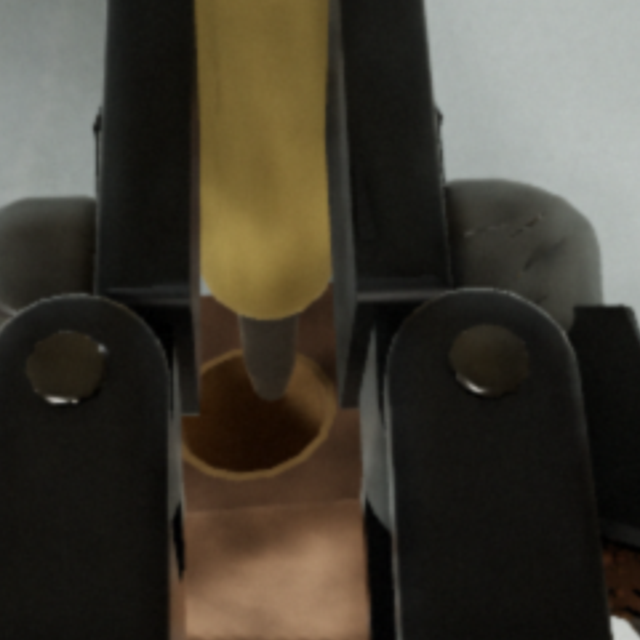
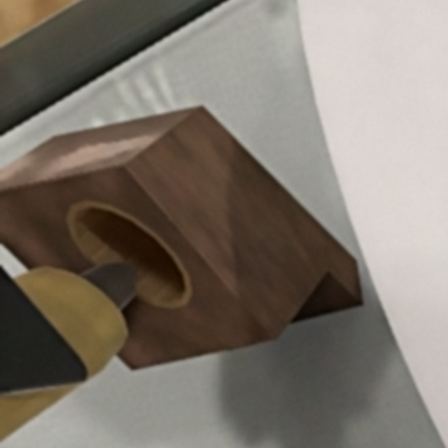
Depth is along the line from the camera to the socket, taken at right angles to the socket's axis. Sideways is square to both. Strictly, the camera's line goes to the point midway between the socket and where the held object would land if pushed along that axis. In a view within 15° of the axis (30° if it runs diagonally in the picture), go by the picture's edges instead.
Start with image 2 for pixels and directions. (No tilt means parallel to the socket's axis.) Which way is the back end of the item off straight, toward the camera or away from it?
Away from the camera, by 8°.
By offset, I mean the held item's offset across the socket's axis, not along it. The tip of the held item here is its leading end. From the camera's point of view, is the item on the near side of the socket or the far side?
The far side.
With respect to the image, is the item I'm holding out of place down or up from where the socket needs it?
down
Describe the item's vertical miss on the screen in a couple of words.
Too far down
